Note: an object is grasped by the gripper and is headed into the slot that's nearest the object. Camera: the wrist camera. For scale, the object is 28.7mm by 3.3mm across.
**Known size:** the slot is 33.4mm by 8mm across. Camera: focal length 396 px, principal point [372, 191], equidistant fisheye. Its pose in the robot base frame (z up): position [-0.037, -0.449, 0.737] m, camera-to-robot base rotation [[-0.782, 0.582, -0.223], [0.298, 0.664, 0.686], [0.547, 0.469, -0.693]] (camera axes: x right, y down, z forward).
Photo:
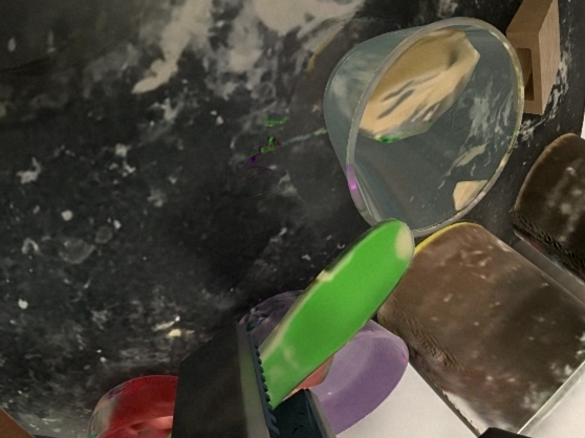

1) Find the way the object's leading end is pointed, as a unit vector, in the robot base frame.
[-0.97, 0.09, -0.24]
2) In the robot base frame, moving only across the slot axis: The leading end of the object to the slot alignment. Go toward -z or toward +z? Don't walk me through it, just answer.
+z
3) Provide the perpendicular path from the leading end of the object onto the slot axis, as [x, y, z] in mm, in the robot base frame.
[-4.4, 7.6, 10.1]
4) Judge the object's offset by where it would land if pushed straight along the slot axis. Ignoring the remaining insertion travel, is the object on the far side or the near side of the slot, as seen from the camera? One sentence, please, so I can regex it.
It is on the near side.
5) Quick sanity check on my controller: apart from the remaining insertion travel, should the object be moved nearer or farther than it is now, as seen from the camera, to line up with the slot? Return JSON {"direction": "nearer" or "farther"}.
{"direction": "farther"}
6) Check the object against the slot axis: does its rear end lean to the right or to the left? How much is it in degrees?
Left, 11 degrees
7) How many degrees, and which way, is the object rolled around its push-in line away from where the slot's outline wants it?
11° counterclockwise.
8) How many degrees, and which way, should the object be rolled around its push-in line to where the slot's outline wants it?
11° clockwise.
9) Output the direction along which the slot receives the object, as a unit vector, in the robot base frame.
[-0.92, 0.00, -0.40]
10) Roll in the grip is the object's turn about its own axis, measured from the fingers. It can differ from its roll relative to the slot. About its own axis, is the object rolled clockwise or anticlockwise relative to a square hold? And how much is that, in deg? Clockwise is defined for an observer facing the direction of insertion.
Clockwise, 13 degrees
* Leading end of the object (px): [409, 231]
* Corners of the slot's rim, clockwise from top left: [515, 47], [530, 48], [534, 101], [520, 99]
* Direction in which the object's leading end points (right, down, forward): [0.65, -0.62, 0.44]
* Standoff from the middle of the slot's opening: 11.55 cm
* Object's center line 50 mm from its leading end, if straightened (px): [334, 354]
